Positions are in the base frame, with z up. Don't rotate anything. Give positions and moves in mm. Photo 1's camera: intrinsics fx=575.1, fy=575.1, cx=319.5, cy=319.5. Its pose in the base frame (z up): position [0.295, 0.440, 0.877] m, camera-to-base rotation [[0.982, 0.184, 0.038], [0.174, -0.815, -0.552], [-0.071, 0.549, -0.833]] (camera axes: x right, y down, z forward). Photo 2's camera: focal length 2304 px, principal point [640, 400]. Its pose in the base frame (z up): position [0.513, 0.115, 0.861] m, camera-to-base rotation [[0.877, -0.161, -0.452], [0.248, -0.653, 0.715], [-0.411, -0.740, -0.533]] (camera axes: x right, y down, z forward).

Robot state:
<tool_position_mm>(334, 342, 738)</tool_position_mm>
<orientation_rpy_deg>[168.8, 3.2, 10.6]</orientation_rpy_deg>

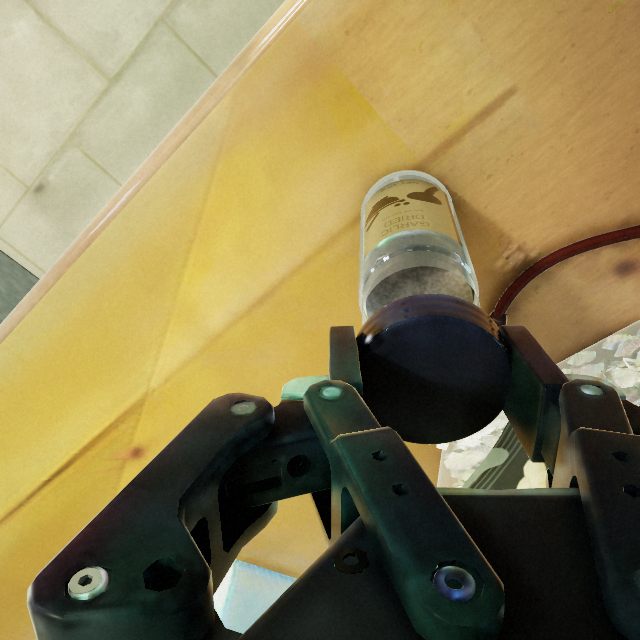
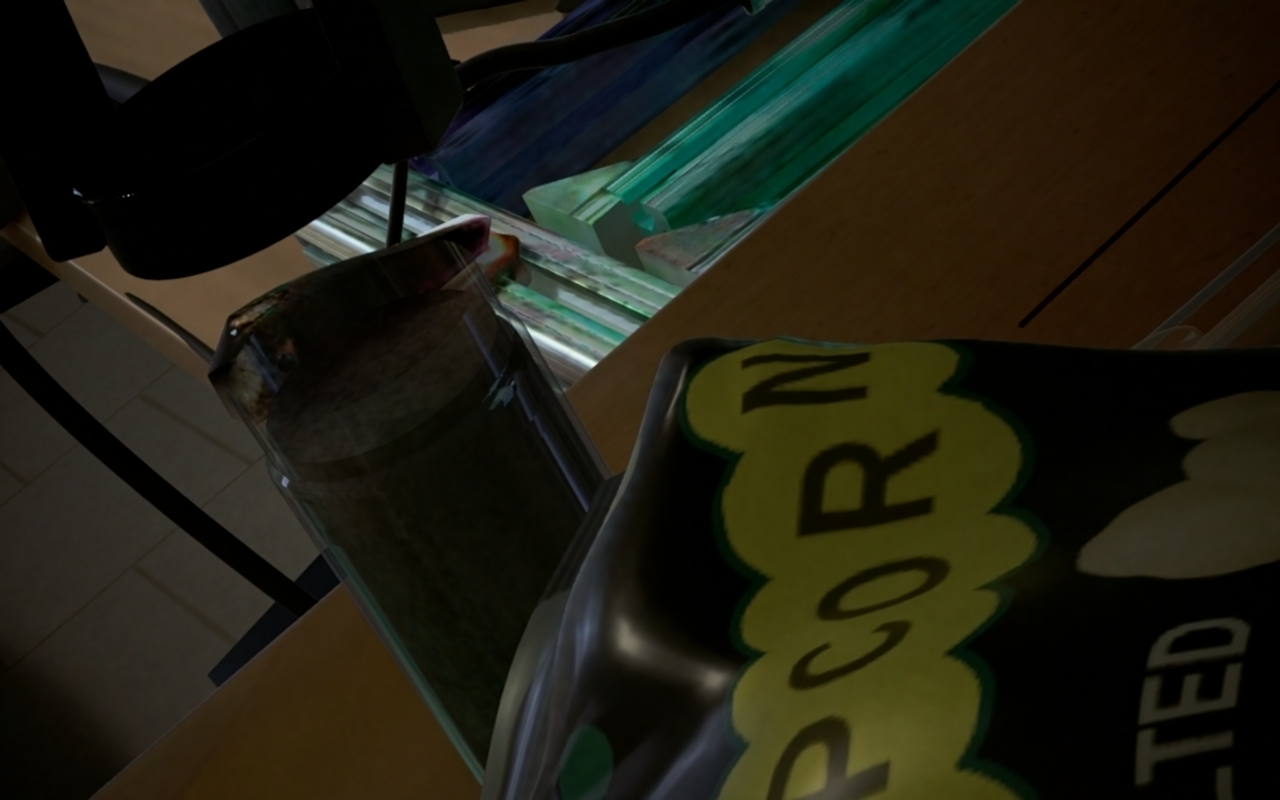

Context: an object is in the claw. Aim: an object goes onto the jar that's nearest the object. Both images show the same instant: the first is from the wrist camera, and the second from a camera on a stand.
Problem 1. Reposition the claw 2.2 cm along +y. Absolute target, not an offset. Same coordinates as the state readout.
(334, 364, 738)
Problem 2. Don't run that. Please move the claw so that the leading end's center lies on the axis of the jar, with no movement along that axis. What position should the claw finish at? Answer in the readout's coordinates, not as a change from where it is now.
(334, 340, 738)
